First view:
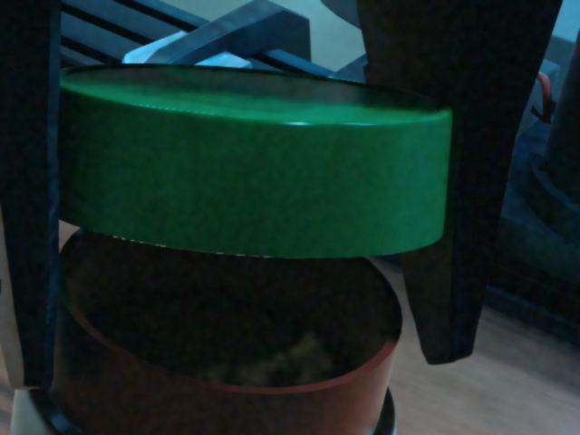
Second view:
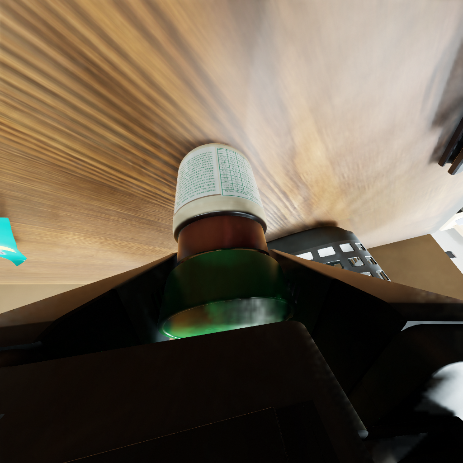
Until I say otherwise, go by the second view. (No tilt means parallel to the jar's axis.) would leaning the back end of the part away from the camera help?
yes

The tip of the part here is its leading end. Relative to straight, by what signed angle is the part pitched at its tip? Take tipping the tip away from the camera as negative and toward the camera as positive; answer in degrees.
-19°

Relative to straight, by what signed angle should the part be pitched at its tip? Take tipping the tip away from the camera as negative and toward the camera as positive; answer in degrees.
+19°

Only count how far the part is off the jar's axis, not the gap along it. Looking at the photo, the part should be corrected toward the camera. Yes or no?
No
